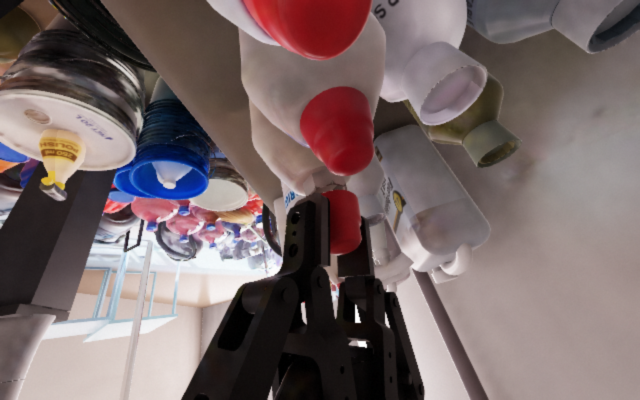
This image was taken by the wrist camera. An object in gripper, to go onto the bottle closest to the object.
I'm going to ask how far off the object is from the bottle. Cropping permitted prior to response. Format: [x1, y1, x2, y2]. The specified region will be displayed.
[250, 170, 370, 290]
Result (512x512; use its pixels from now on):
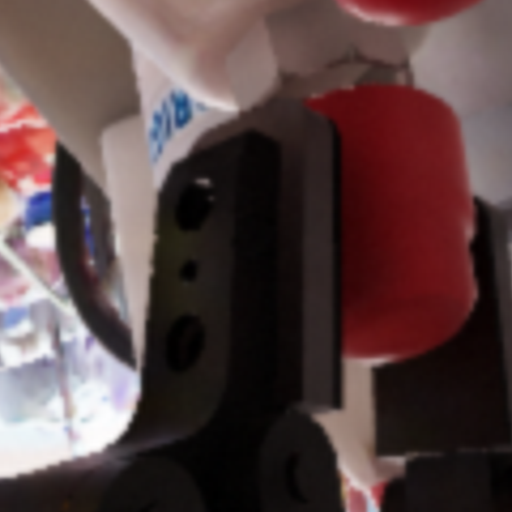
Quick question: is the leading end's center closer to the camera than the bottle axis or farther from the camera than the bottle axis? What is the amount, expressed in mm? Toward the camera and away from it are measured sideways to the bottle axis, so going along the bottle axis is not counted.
0 mm
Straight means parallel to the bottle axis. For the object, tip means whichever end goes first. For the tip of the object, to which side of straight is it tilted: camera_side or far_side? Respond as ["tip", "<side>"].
["tip", "far_side"]
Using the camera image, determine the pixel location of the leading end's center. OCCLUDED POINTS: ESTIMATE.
(346, 162)
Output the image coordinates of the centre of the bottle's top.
(330, 112)
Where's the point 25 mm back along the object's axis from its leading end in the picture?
(396, 309)
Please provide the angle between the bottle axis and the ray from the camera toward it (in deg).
59°
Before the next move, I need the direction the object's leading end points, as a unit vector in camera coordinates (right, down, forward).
[-0.23, -0.74, 0.63]
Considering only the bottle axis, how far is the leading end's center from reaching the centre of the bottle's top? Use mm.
9 mm
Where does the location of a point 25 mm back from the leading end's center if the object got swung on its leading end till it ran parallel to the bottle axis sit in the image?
(394, 321)
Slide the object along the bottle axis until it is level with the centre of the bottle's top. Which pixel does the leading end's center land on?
(331, 112)
